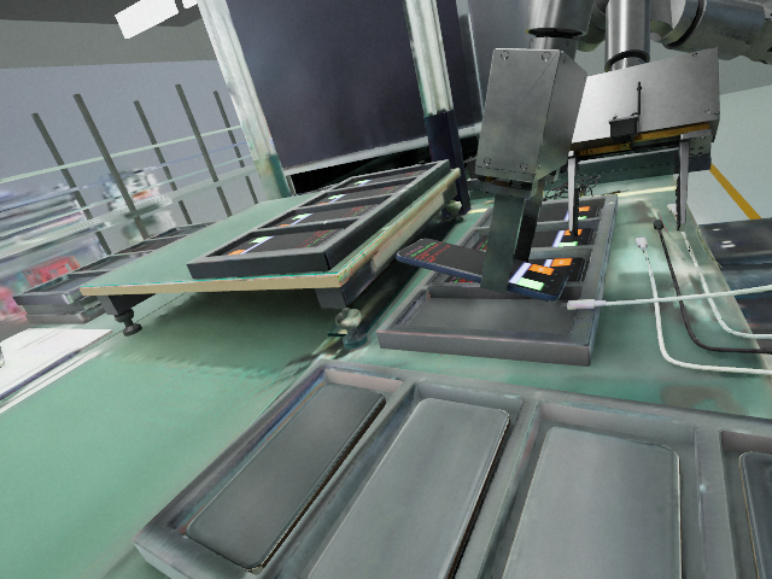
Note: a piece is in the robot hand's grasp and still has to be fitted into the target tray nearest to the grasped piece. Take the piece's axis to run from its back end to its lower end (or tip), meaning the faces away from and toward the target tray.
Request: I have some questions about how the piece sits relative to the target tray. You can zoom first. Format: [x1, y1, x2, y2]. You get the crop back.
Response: [340, 70, 690, 420]
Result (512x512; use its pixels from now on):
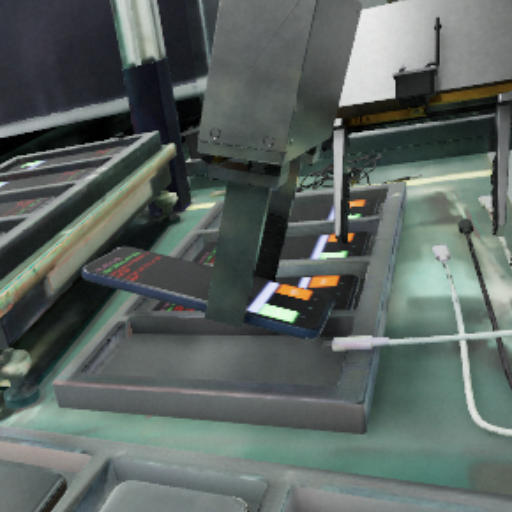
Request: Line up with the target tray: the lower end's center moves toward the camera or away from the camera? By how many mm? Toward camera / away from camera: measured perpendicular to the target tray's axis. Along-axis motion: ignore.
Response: Unclear from this view: probably between 4 mm toward and 8 mm away. A closer look or another angle would help.
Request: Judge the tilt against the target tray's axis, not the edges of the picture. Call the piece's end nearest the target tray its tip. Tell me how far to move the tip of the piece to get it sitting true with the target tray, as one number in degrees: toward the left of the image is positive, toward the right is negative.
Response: -18°
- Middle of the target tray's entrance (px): (214, 345)
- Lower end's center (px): (204, 293)
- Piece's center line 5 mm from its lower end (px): (205, 286)
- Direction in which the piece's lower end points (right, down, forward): [-0.08, 0.91, 0.41]
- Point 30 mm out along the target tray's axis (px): (207, 307)
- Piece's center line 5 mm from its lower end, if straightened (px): (203, 286)
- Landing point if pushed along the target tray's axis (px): (212, 343)
